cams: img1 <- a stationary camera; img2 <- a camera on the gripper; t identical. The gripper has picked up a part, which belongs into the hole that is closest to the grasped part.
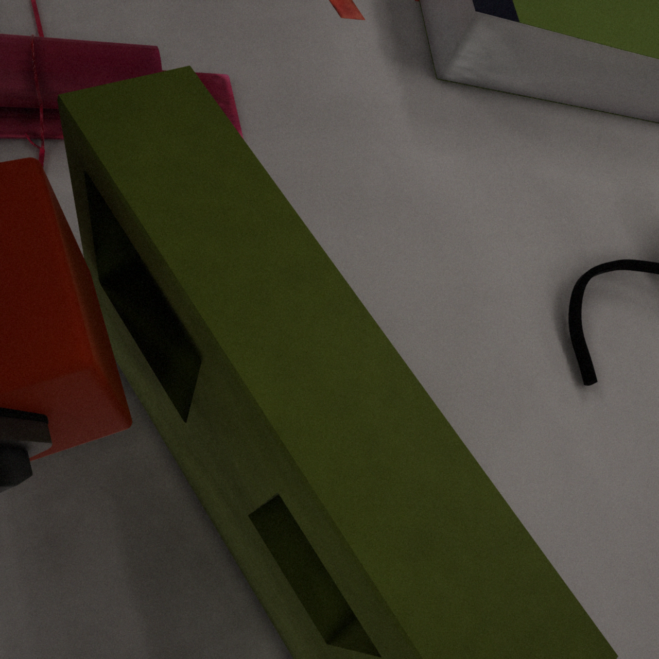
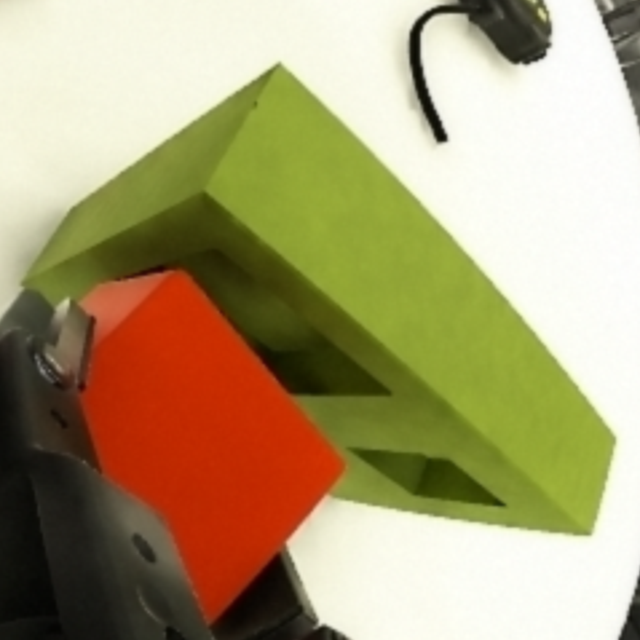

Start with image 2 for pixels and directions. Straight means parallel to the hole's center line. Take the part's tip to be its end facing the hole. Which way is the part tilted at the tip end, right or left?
Right
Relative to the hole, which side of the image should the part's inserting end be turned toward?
Left
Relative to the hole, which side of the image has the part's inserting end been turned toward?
Right
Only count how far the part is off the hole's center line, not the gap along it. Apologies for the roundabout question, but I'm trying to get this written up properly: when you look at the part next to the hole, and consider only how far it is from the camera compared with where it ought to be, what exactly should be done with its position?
Move it farther from the camera
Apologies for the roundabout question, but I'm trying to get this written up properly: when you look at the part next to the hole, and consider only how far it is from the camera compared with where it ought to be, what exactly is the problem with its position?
It's too close to the camera
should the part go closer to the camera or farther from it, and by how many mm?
farther from the camera, 5.8 mm
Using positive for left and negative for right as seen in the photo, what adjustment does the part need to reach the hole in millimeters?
-2.0 mm
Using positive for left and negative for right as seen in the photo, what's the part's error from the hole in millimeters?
+2.0 mm
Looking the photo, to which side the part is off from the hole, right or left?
Left
